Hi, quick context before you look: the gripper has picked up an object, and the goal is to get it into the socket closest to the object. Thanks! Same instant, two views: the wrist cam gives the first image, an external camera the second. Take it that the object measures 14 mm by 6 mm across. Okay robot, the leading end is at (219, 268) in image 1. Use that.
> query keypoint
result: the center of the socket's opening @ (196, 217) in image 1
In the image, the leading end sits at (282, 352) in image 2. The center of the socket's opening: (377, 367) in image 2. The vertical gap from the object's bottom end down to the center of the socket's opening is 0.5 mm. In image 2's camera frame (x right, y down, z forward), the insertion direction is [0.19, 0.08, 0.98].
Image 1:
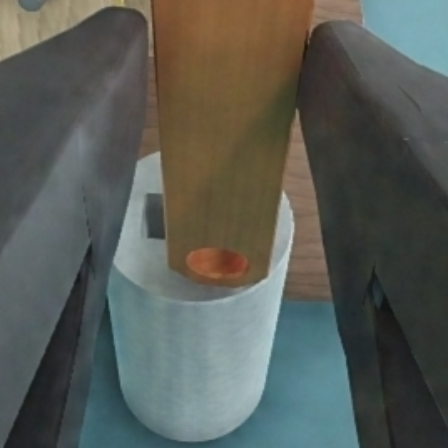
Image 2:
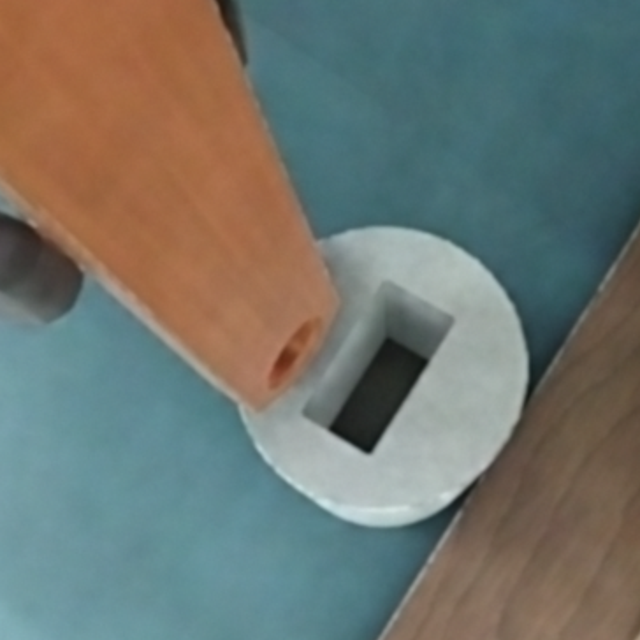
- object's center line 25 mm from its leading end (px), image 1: (224, 170)
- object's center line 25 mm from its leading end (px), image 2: (231, 281)
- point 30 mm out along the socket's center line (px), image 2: (371, 298)
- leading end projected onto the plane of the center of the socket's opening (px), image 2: (282, 353)
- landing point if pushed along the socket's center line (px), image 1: (219, 270)
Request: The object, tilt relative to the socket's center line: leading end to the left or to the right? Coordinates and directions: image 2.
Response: right
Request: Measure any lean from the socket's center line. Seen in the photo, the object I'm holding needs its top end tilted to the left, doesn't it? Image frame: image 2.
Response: No
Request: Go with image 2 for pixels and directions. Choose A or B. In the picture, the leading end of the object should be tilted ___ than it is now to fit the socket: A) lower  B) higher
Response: B
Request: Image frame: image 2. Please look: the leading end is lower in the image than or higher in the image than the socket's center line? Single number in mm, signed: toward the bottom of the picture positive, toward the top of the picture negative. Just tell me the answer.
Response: -1.8
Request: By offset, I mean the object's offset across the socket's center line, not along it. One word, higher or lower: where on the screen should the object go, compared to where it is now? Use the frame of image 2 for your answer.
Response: lower
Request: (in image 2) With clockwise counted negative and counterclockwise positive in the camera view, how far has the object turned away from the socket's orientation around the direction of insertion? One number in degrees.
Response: -4°
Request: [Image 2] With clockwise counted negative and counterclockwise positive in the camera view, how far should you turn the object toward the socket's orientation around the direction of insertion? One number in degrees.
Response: +4°
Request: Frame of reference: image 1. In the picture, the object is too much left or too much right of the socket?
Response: Too much right
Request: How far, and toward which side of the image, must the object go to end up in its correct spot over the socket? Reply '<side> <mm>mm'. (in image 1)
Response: left 3.7mm
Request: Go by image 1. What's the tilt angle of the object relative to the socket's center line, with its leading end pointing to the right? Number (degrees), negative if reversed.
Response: 1
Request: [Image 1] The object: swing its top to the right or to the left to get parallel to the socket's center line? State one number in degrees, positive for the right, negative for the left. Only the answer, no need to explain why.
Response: 1
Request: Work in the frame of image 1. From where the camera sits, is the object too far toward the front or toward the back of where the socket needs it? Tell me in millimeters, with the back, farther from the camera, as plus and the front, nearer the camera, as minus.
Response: -9.2 mm
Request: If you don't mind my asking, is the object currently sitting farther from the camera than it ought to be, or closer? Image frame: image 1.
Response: closer
